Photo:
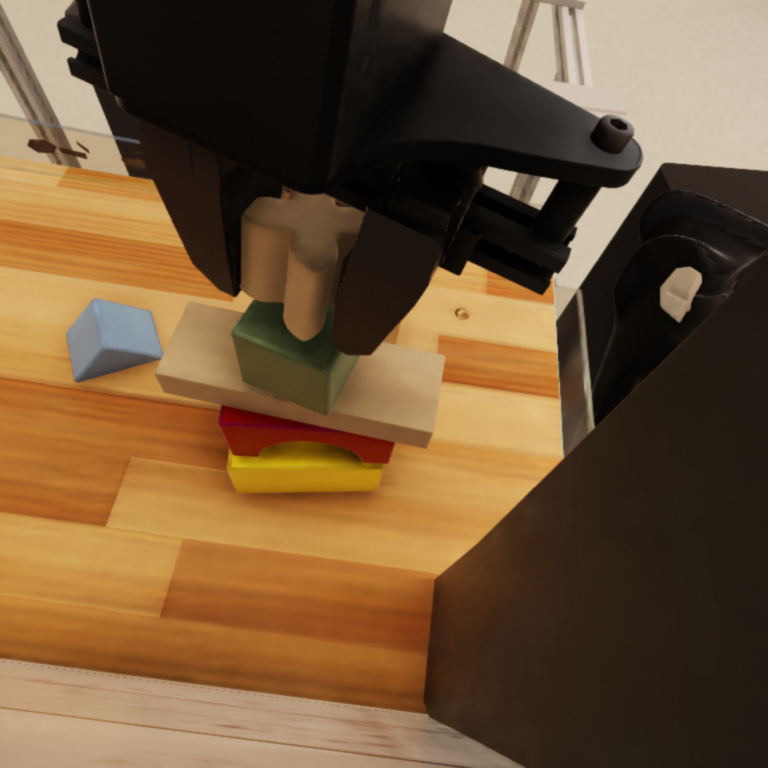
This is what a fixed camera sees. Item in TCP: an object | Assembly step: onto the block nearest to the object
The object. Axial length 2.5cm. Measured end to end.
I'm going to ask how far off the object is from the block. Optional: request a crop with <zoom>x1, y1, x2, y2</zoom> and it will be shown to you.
<zoom>140, 170, 400, 430</zoom>
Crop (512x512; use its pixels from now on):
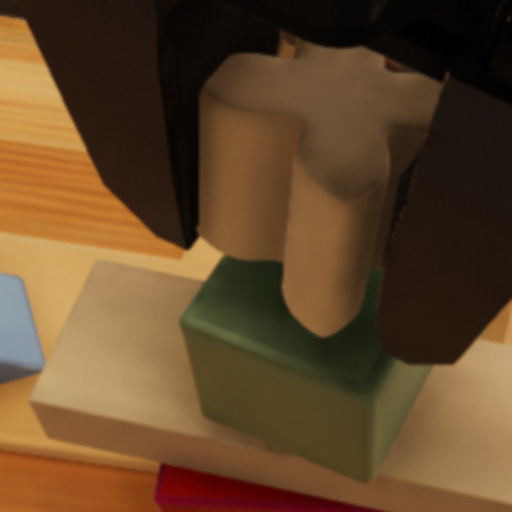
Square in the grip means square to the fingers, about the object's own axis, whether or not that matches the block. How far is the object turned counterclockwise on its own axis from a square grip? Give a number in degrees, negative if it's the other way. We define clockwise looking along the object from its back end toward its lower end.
-18.7
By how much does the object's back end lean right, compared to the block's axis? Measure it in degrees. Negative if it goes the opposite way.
7.4
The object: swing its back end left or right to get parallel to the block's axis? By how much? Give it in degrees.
left, 7.4 degrees
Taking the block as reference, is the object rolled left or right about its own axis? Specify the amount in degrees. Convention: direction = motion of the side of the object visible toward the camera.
left, 18.8 degrees
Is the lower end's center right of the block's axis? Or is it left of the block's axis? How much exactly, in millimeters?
right, 0.4 mm
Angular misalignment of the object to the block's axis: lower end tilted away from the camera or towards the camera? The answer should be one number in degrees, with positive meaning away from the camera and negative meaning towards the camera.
-1.3
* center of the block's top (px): [321, 278]
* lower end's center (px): [322, 238]
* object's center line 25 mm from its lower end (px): [342, 92]
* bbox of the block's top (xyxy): [174, 171, 457, 399]
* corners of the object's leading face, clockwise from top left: [184, 227], [324, 142], [451, 250], [320, 348]
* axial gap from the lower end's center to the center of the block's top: 8.6 mm
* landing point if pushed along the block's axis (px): [324, 277]
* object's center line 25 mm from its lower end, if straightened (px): [313, 95]
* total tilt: 7.5 degrees
